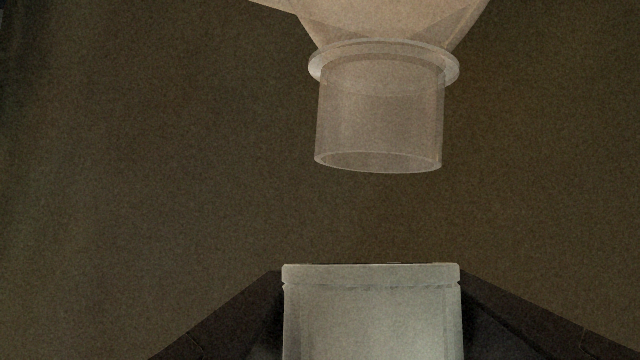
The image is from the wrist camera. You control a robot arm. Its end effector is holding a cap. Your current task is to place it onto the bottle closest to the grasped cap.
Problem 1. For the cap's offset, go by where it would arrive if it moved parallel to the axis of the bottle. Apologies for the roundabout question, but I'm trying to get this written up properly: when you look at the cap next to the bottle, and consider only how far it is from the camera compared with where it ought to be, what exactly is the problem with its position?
It's too close to the camera

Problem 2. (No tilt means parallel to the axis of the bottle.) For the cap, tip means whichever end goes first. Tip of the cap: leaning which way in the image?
Left
